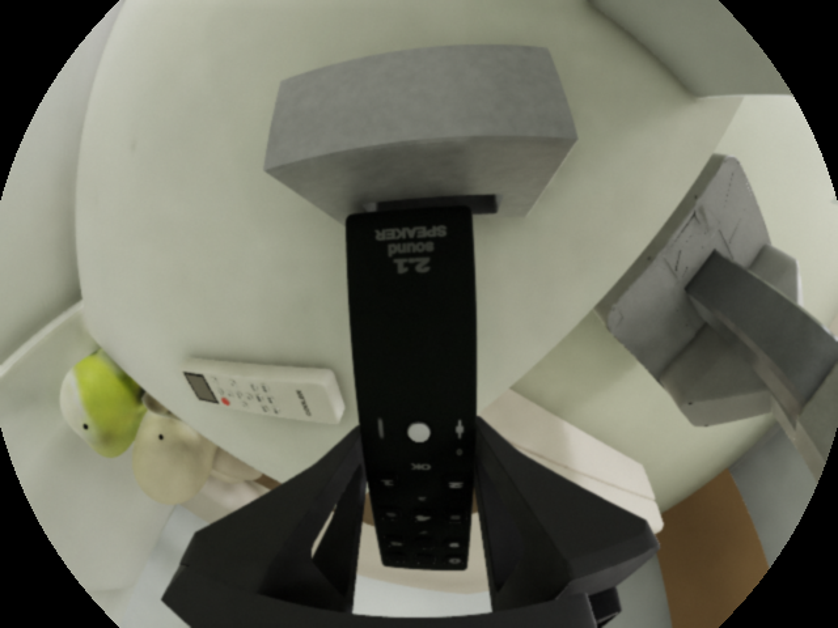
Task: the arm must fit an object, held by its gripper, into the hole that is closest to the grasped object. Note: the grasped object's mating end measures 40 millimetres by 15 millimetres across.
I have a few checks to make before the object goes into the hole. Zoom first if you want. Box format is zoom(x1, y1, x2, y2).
zoom(170, 148, 650, 628)
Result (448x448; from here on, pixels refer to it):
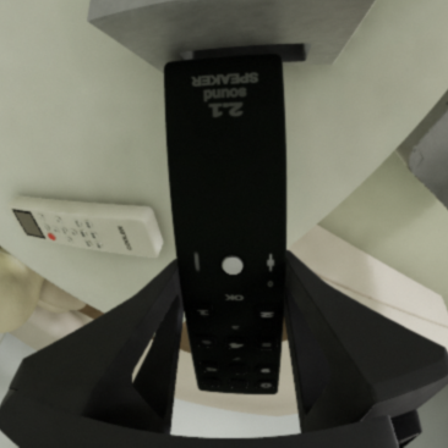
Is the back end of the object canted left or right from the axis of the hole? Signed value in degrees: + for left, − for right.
0
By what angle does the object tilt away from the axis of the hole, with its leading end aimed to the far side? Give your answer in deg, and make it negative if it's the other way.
-5
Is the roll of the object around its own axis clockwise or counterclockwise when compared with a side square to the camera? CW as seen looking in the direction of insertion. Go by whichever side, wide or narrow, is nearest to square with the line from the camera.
Counterclockwise
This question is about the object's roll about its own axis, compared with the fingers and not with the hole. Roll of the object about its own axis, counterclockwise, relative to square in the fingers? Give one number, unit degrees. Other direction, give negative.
6
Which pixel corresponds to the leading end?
(223, 60)
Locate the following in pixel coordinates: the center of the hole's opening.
(246, 55)
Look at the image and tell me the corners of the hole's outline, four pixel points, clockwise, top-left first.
(177, 52), (312, 43), (305, 61), (193, 68)
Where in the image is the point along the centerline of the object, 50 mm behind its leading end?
(229, 200)
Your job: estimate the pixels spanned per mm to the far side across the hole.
1.0
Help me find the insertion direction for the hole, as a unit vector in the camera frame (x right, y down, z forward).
[-0.04, -1.00, -0.01]
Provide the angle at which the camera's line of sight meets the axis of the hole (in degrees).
70°
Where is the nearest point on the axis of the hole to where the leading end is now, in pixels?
(246, 59)
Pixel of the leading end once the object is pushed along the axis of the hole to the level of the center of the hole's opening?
(223, 56)
